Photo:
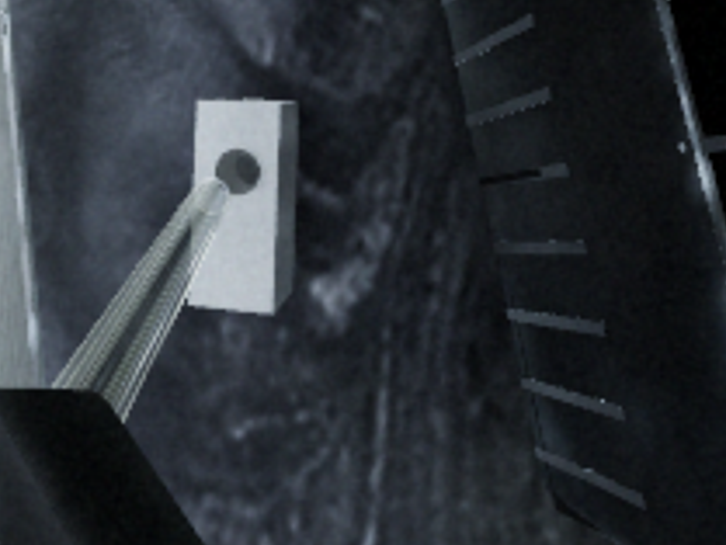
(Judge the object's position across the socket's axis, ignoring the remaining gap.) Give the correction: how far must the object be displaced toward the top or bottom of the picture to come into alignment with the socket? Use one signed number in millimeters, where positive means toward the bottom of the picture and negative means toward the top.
-6 mm
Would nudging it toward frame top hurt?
No
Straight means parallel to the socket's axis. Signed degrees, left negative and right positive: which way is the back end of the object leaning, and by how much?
+6°
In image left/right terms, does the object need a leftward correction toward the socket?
No
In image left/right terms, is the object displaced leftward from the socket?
Yes
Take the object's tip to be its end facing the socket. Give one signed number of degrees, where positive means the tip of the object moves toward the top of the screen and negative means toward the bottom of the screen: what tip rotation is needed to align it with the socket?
-5
